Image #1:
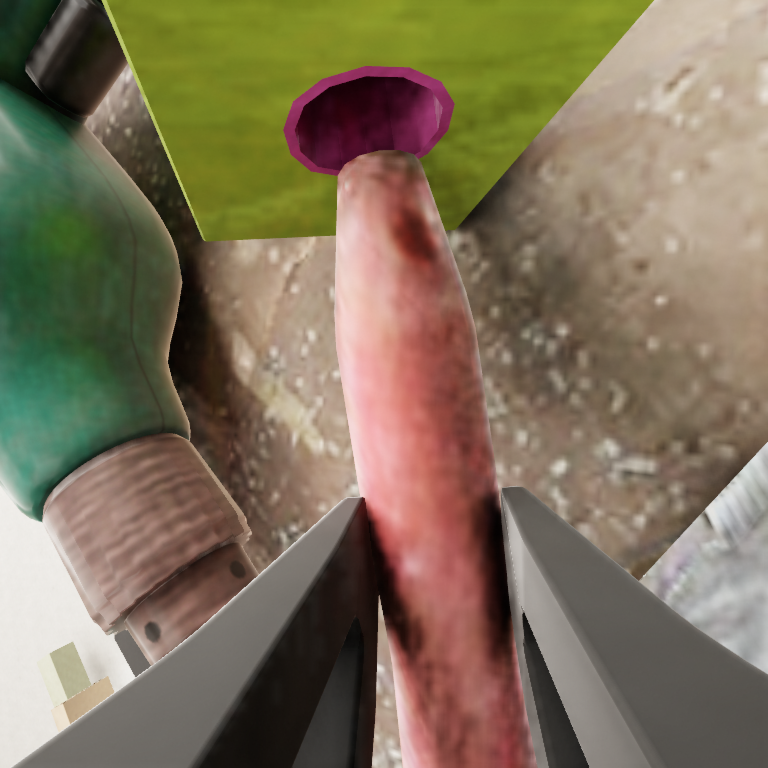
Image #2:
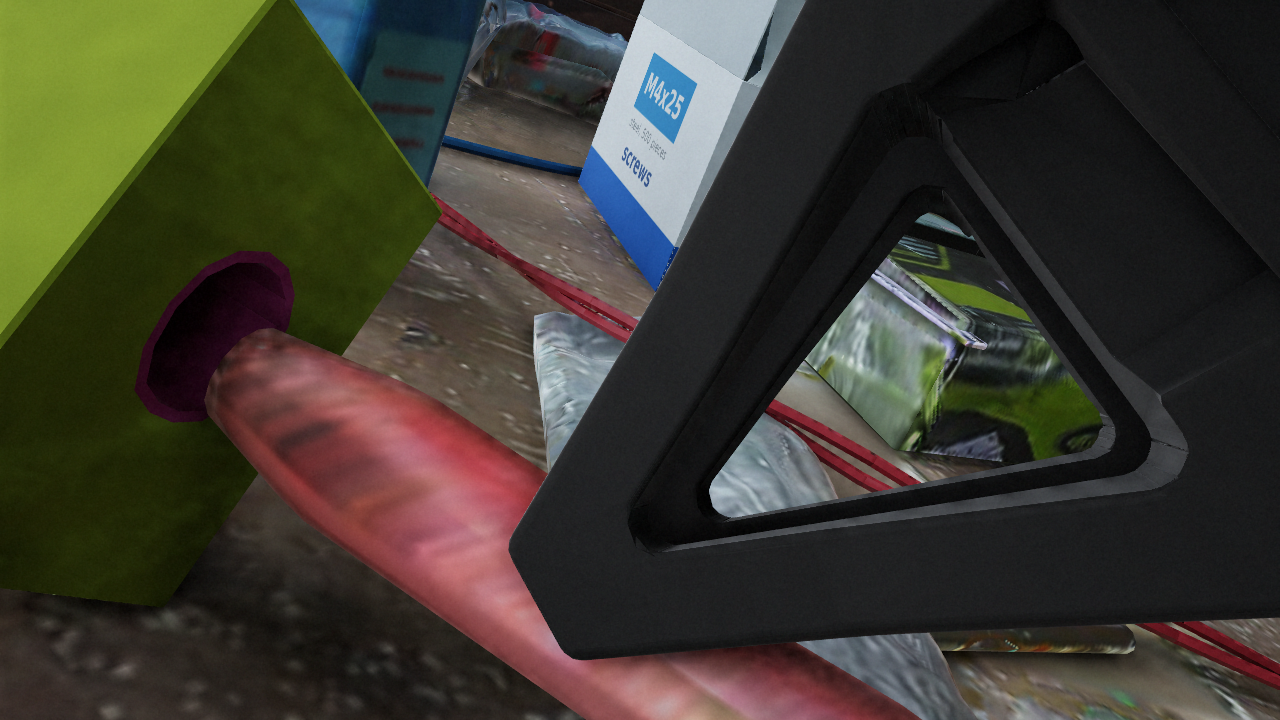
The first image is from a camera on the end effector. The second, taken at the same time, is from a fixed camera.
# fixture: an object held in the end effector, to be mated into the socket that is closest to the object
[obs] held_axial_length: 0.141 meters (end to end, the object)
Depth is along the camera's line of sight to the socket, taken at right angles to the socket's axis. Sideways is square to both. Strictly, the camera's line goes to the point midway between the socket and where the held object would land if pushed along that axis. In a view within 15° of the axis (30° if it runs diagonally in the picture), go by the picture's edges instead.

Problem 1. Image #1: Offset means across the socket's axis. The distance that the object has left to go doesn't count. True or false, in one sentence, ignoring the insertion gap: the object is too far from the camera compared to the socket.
True, it is too far from the camera.
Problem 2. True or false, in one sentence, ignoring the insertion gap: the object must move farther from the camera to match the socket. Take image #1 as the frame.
False, it must not move farther from the camera.
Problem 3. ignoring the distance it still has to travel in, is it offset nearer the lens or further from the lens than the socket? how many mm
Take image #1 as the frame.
further from the lens, 2 mm
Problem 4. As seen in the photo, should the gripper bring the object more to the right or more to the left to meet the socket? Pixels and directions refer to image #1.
It should bring it more to the left.
